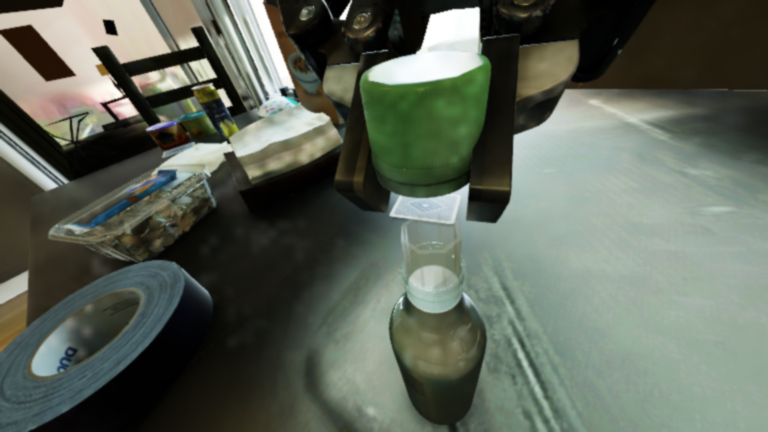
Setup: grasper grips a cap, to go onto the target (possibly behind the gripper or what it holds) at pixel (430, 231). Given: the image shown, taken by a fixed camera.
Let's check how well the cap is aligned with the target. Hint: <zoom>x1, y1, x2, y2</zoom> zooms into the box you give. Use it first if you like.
<zoom>250, 50, 610, 410</zoom>
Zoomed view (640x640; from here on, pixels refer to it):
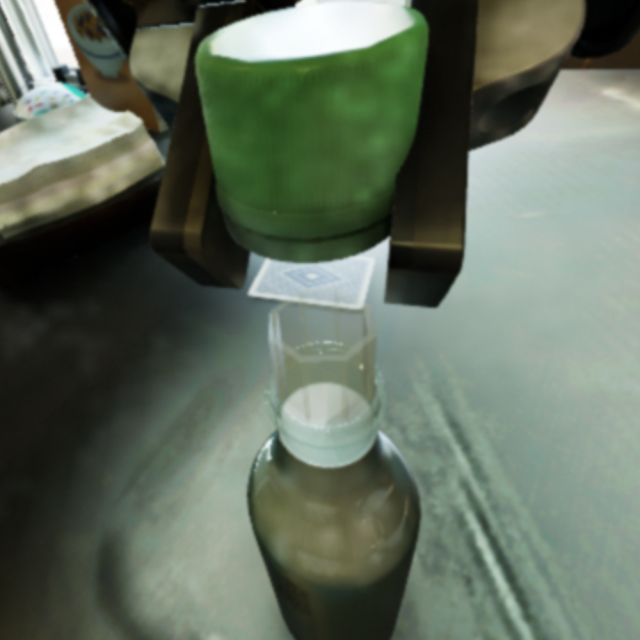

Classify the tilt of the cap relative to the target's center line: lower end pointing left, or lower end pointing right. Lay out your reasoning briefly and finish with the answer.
Lower end at [310, 209]
20 mm back along its center line: [306, 56]
If it were straight, that would be at [300, 54]
The difference has a component of 5.9 px right
At about 9.03 px/mm, that's 5.9 / 9.03 = 0.7 mm
Its top leans asin(0.7 / 20) = 2° that way, so its lower end points left
Answer: left

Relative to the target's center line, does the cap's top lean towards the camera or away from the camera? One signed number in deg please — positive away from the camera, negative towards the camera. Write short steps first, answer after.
If it were straight, the cap would be seen about 60° from end-on
It's seen about 57° from end-on
Its top leans 60 - 57 = 3° towards the camera, so its lower end points away from the camera
Answer: -3

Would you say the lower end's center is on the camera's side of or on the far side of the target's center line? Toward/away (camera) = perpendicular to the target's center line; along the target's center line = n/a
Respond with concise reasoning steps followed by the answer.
Lower end at [310, 209], target at [320, 321]
Gap along the axis ≈ 26.1 mm
Pushed straight on, it lands at [319, 336]
Its miss has a component of 14.0 px towards the camera
Scale that way ≈ 3.87 px/mm
Offset = 14.0 / 3.87 = 3.6 mm
Answer: camera's side

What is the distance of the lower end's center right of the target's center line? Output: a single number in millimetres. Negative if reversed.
-0.4

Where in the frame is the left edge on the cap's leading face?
[225, 215]

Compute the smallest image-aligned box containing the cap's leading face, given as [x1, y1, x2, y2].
[225, 166, 403, 264]

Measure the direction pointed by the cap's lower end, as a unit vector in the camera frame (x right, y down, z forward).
[0.14, 0.72, 0.68]
